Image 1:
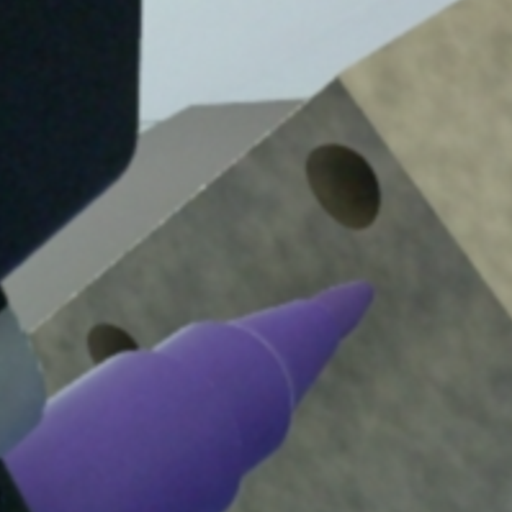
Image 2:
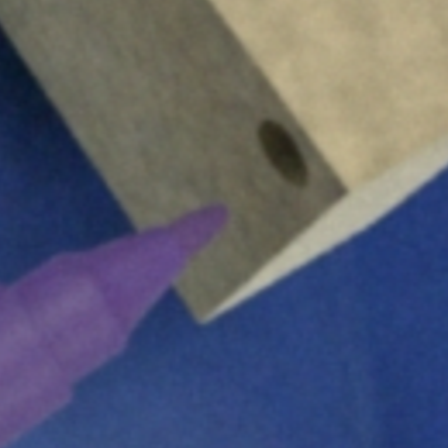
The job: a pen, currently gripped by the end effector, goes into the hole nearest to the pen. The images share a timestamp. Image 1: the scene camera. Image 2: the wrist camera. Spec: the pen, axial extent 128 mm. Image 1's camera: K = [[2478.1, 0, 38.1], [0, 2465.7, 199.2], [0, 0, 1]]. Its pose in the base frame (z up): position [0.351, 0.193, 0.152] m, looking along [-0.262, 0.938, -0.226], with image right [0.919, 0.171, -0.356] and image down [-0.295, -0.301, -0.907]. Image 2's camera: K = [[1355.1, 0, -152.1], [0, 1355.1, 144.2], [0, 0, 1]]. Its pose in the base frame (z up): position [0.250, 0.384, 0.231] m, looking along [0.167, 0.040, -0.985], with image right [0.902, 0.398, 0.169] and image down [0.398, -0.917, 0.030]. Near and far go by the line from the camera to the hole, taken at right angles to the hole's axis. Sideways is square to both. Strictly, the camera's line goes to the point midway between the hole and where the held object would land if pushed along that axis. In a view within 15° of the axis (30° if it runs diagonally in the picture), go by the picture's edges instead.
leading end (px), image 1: (369, 287)
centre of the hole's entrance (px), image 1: (343, 185)
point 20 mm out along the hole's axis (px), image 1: (196, 282)
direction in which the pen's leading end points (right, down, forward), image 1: [0.67, -0.40, 0.62]
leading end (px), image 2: (227, 207)
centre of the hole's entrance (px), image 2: (282, 153)
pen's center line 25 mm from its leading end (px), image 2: (50, 326)
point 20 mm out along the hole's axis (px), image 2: (129, 241)
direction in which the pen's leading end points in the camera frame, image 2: [0.84, -0.53, 0.14]
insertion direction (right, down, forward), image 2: [0.87, -0.48, 0.13]
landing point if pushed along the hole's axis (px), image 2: (267, 185)
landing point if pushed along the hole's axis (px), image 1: (407, 261)
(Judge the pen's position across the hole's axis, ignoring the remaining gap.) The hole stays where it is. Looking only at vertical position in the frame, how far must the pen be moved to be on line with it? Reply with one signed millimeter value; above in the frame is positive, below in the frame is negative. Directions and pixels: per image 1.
+8.8 mm
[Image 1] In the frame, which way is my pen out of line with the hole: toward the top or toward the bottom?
bottom
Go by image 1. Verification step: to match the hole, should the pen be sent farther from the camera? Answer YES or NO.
YES
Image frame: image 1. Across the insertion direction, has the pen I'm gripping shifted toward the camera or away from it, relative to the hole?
It has shifted toward the camera.
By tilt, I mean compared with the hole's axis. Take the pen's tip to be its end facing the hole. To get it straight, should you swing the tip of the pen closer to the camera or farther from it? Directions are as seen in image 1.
closer
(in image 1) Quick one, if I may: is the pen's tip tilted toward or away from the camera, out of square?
Away
